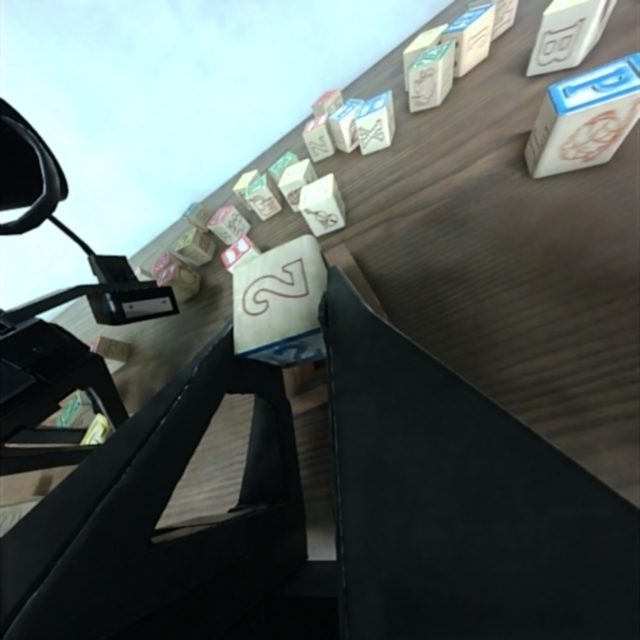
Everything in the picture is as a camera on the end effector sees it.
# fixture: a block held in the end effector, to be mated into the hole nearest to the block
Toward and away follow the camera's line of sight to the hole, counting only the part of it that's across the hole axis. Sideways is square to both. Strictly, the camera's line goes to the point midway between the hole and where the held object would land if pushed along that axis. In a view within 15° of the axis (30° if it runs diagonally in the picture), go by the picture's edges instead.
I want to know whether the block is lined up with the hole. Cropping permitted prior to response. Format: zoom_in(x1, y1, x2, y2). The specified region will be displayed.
zoom_in(200, 230, 410, 440)
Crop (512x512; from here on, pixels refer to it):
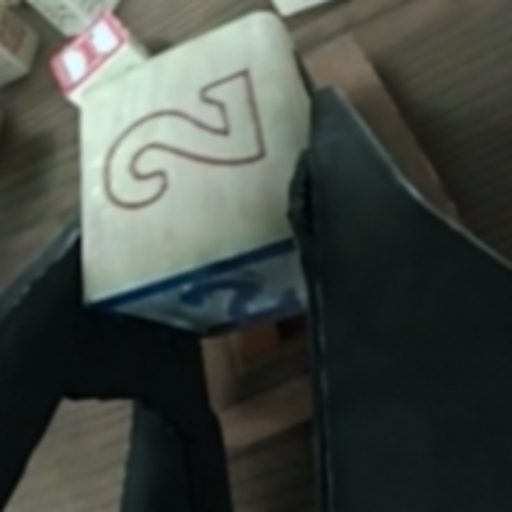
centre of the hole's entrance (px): (296, 251)
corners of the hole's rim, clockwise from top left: (216, 223), (339, 156), (399, 286), (247, 356)
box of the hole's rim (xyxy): [216, 156, 399, 356]
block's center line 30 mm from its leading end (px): (178, 147)
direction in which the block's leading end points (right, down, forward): [0.33, 0.34, 0.88]
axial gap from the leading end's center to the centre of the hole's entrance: 15 mm
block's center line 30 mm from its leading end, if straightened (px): (158, 130)
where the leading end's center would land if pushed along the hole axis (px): (309, 262)
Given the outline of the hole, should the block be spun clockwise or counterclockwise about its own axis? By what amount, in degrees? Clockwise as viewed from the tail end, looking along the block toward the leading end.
counterclockwise, 8.0 degrees
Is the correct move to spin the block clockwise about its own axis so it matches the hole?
no
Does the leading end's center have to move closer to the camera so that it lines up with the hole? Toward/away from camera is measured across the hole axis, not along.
no
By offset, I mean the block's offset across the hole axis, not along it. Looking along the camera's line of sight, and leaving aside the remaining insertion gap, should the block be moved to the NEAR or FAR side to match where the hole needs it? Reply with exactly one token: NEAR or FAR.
FAR
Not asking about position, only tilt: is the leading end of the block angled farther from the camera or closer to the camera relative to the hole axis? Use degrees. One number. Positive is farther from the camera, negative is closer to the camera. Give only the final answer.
8.6
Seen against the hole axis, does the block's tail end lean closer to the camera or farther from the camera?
closer
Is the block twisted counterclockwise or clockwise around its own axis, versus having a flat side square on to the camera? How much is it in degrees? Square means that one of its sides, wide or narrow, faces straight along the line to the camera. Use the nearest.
clockwise, 33.7 degrees
